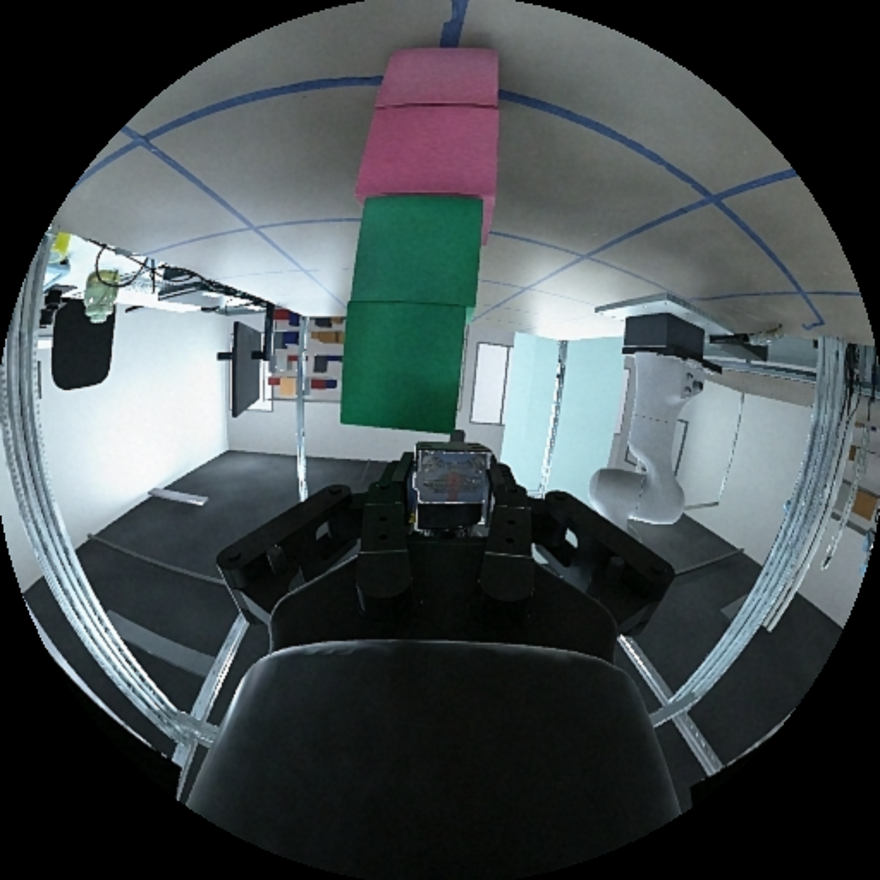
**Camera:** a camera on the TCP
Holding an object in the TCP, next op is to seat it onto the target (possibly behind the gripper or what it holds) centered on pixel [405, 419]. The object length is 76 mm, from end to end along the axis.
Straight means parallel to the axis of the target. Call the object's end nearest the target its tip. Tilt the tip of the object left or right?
Right
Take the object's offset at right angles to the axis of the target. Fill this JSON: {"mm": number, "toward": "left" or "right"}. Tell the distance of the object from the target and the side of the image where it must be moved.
{"mm": 22.8, "toward": "left"}
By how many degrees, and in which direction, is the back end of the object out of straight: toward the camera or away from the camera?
7°, toward the camera
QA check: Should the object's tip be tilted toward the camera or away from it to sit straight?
The tip should be tilted 7° toward the camera.
